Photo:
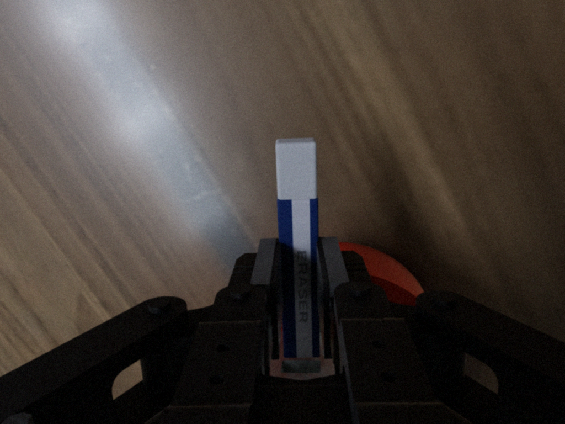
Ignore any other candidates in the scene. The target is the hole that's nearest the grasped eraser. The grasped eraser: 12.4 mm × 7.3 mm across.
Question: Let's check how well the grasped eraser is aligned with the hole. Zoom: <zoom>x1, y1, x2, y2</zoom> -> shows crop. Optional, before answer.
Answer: <zoom>180, 230, 370, 420</zoom>
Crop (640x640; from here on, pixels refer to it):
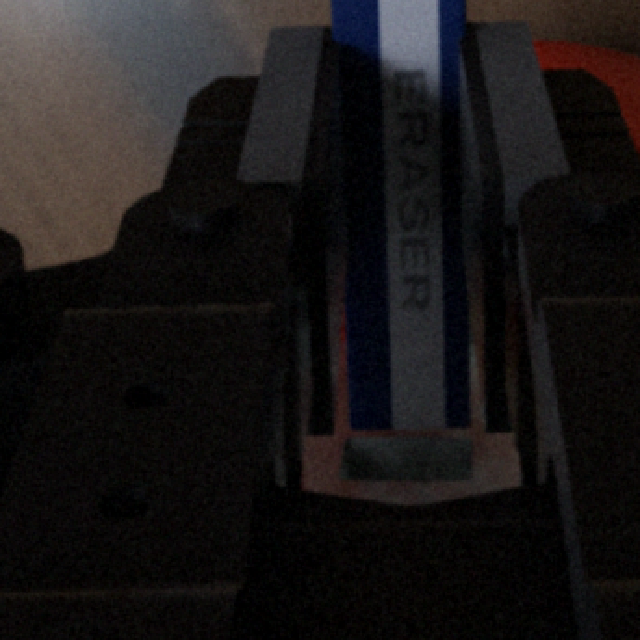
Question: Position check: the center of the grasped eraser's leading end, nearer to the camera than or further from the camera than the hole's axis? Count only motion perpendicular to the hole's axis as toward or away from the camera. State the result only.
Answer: further
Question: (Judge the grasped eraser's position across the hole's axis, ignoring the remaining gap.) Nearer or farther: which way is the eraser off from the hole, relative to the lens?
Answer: Farther
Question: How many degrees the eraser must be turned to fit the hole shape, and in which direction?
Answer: 4° clockwise
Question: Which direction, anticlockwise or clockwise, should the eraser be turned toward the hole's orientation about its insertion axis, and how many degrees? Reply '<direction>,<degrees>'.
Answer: clockwise,4
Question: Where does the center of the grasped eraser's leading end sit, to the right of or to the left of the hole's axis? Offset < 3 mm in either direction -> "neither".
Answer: neither
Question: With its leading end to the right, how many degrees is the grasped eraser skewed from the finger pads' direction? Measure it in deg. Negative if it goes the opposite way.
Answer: 0
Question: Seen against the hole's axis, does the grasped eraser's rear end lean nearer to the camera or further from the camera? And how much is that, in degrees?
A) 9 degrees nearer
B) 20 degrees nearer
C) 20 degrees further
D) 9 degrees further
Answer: A
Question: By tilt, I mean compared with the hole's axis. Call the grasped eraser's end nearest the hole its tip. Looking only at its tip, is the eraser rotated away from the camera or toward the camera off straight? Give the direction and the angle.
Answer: Away from the camera, 9°
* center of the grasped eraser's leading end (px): [409, 409]
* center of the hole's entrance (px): [406, 458]
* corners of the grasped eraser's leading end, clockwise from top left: [350, 388], [467, 385], [471, 430], [349, 433]
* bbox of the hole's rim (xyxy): [338, 437, 472, 481]
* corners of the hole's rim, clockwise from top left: [345, 437], [472, 438], [471, 481], [338, 480]
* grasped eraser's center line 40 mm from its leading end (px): [400, 60]
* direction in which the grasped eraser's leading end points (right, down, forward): [0.04, 0.93, 0.37]
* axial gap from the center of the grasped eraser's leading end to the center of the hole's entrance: 3.3 mm
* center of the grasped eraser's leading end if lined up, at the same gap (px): [405, 429]
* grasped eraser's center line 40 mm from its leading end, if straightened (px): [396, 38]
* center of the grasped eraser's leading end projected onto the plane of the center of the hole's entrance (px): [410, 438]
